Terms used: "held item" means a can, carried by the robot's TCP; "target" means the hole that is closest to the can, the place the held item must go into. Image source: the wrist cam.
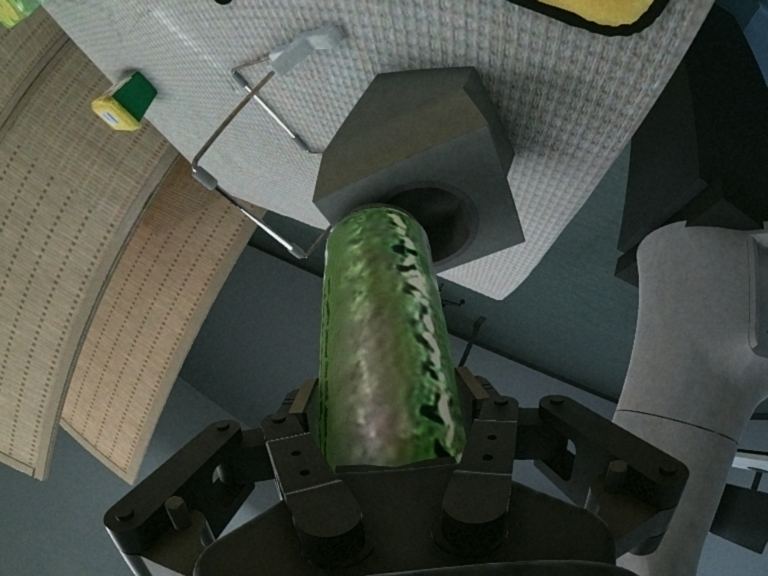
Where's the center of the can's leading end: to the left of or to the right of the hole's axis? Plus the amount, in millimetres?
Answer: 26.8 mm left
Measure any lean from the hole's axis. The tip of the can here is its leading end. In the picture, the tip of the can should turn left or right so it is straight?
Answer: right
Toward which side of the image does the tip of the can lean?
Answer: Left
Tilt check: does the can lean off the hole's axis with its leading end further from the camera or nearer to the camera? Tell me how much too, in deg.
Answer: 1.2° nearer
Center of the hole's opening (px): (422, 229)
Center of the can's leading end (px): (376, 239)
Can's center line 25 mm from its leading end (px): (378, 271)
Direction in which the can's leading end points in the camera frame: [-0.06, -0.77, 0.64]
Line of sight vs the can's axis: 42.6°
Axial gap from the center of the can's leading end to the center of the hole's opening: 3.5 mm
